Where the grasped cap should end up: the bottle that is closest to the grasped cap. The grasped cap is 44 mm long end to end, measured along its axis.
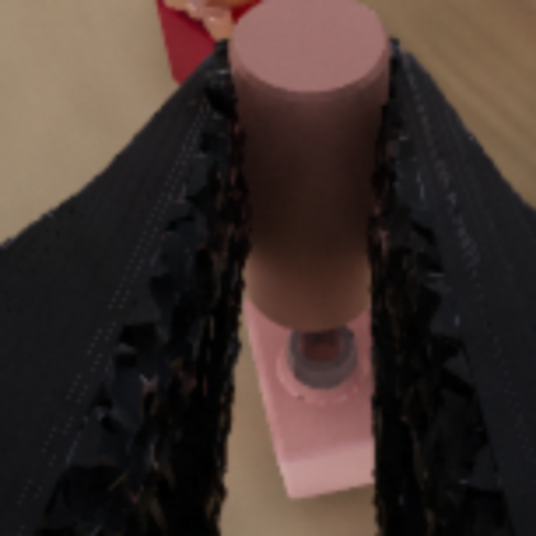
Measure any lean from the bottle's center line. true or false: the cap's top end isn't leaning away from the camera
false

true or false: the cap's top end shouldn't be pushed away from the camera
true

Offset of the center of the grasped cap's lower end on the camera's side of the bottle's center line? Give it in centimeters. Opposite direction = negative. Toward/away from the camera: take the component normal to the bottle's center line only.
0.03

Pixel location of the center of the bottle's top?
(321, 343)

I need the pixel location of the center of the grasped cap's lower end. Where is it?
(311, 275)

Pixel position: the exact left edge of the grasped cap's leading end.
(244, 277)

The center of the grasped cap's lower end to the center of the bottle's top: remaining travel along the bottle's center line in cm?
2.76 cm

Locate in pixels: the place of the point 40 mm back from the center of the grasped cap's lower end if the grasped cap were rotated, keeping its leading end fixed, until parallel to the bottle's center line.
(299, 99)

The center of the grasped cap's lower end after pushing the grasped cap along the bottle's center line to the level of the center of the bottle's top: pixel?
(316, 345)
